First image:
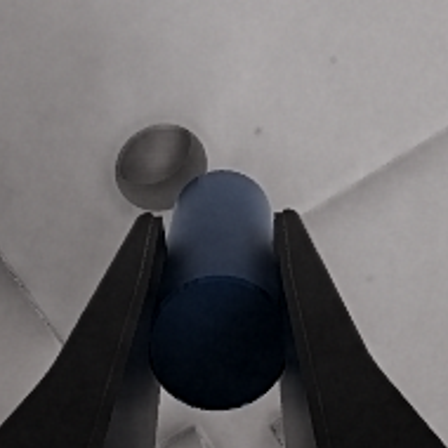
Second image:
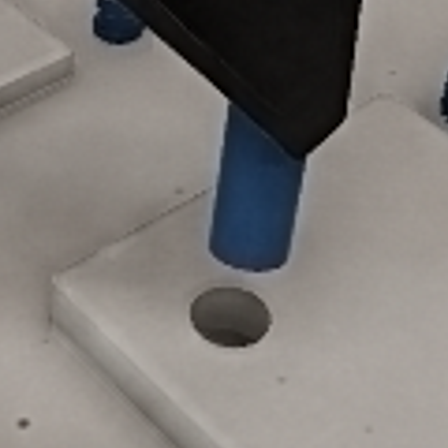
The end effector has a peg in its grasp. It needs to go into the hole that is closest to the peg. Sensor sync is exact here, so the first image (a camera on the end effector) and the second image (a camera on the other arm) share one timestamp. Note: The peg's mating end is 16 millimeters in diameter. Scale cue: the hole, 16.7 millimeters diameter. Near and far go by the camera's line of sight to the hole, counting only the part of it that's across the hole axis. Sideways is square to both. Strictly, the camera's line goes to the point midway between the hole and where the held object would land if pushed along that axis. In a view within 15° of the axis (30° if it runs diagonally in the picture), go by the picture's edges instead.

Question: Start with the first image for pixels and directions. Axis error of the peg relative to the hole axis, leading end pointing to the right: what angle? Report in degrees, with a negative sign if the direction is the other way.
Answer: 10
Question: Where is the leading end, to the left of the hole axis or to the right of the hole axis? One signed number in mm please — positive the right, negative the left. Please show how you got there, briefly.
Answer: Leading end at [222, 217], hole at [161, 168]
Gap along the axis ≈ 24.4 mm
Pushed straight in, it lands at [189, 165]
Its miss has a component of 24.9 px to the right
Scale that way ≈ 5.52 px/mm
Offset = 24.9 / 5.52 = 4.5 mm
So: 4.5
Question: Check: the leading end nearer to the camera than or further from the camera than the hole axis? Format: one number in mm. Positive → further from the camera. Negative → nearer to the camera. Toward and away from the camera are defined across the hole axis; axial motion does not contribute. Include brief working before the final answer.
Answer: The first image: leading end at [222, 217], hole at [161, 168]
The second image: leading end at [248, 252], hole at [230, 316]
Let g be the gap along the axis, d the offset away from the first image's camera, and s the offset to the right in the first image
s ≈ 4.5 mm
In the first image it looks 11.8 mm out along the axis: 0.4 g + 0.92 d - 0.03 s = 11.8
In the second image it looks 12.8 mm out along the axis: 0.67 g - 0.56 d - 0.48 s = 12.8
Solving: g = 24.3 mm, d = 2.4 mm
So: 2.4
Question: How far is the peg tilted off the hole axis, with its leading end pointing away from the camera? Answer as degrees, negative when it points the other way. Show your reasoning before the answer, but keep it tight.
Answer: Leading end at [222, 217]
30 mm back along its center line: [220, 283]
If it were straight, that would be at [278, 304]
The difference has a component of 44.1 px nearer to the camera
At about 6.44 px/mm, that's 44.1 / 6.44 = 6.8 mm
Its back end leans asin(6.8 / 30) = 13° that way, so its leading end points further from the camera
So: 13
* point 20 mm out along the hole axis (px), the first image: [185, 210]
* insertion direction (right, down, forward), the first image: [-0.34, -0.25, 0.91]
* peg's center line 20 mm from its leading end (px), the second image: [262, 160]
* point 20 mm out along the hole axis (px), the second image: [238, 249]
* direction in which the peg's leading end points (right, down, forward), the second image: [-0.07, 0.90, 0.42]
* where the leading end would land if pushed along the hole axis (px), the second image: [237, 334]
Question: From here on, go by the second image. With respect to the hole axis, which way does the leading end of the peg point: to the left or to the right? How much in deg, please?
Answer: left, 1°
